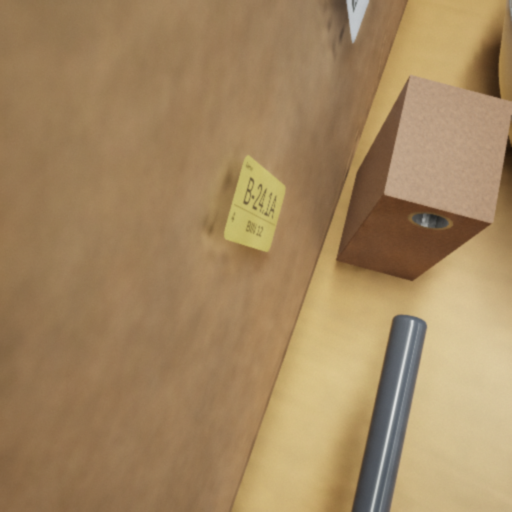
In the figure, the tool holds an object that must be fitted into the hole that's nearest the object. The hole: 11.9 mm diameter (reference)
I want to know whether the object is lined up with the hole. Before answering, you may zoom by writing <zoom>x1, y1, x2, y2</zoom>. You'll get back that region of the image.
<zoom>212, 150, 512, 450</zoom>
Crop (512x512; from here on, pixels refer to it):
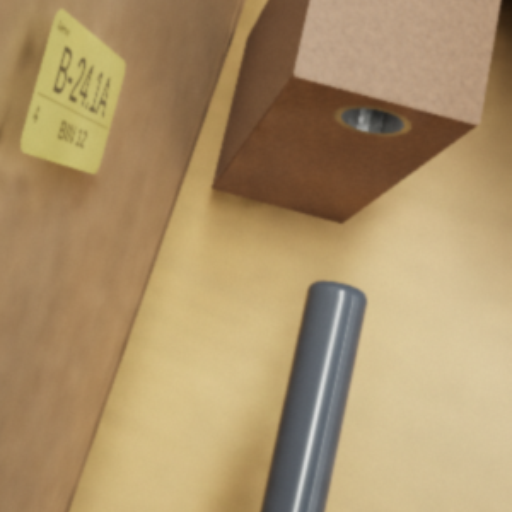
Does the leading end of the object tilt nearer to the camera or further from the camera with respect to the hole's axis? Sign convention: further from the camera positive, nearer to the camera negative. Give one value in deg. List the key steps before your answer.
If it were straight, the object would be seen about 77° from end-on
It's seen about 79° from end-on
Its back end leans 79 - 77 = 2° further from the camera, so its leading end points nearer to the camera
Answer: -2
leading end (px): (339, 286)
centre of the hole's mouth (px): (372, 121)
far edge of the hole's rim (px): (370, 132)
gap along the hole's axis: 33.5 mm
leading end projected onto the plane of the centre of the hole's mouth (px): (371, 121)
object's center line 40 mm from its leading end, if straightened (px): (296, 504)
